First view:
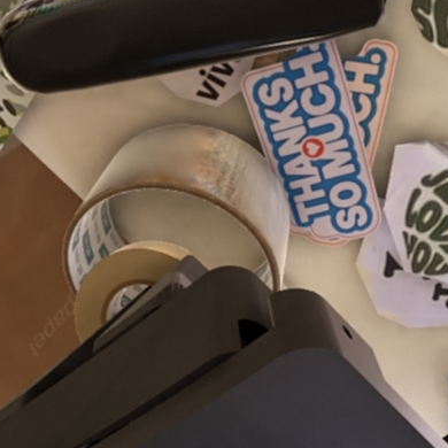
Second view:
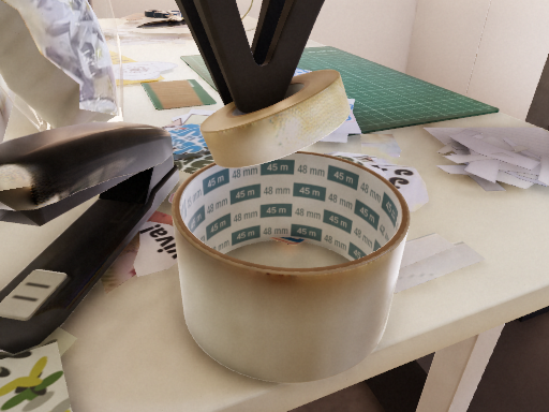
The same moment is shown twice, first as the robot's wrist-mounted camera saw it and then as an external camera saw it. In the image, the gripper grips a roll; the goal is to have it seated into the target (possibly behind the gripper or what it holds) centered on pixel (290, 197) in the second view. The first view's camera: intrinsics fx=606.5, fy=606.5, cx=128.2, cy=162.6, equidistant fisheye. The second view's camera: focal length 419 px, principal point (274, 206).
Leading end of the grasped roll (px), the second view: (281, 133)
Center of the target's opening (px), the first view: (167, 280)
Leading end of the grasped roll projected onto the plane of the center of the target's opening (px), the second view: (279, 192)

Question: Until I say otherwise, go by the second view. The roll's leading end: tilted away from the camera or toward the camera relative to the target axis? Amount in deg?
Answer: 5° toward
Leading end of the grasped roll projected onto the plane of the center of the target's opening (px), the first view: (171, 270)
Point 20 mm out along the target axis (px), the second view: (293, 143)
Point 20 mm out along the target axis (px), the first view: (152, 317)
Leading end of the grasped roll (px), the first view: (155, 311)

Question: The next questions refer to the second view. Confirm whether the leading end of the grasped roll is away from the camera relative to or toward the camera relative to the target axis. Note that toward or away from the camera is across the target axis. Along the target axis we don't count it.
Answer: Away

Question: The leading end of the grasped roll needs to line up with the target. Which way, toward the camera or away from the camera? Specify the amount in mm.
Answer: 3.3 mm toward
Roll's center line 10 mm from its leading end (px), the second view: (270, 105)
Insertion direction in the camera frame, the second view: [-0.02, 0.85, 0.52]

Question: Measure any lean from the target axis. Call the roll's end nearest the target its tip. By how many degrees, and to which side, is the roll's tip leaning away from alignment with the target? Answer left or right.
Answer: 23 degrees, right
